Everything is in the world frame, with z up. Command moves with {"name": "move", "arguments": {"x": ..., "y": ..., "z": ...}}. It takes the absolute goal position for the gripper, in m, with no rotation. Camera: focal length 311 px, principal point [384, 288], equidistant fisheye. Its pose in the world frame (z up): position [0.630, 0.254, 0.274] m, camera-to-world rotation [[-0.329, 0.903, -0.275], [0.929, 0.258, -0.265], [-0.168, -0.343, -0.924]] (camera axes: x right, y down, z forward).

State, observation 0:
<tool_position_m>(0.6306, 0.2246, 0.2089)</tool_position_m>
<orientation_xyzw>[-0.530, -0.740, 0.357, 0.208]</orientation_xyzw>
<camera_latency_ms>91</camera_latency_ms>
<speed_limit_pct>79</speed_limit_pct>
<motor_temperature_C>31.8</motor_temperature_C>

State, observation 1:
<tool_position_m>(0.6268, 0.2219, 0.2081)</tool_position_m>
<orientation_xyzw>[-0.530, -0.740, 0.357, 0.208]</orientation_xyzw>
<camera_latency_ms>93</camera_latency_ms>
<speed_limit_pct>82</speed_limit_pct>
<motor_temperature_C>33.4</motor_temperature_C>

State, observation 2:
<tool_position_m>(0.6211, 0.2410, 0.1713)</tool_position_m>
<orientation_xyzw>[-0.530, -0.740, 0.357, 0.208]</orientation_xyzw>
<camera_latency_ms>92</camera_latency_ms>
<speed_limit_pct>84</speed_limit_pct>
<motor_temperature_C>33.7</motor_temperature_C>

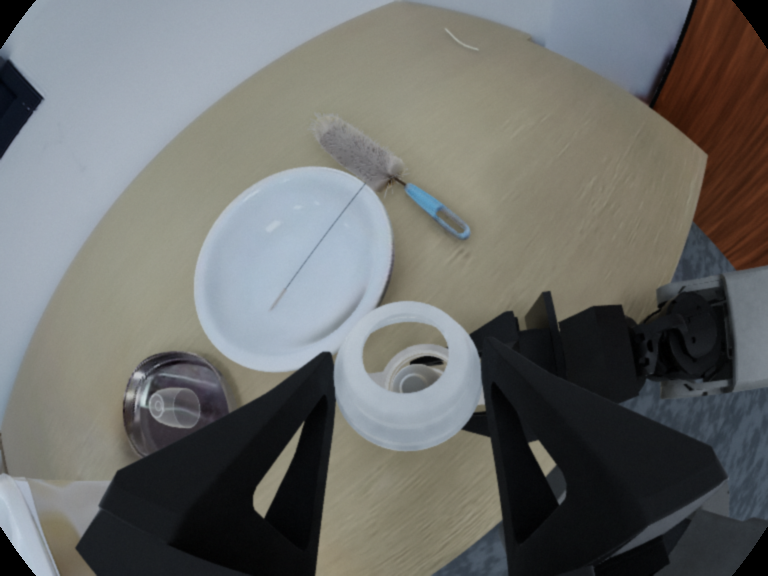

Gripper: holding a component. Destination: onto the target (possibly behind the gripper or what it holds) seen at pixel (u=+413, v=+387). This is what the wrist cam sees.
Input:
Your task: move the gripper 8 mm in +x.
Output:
{"name": "move", "arguments": {"x": 0.6291, "y": 0.2410, "z": 0.1713}}
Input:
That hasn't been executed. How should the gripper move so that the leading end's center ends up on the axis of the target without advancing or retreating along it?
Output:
{"name": "move", "arguments": {"x": 0.6233, "y": 0.2422, "z": 0.1713}}
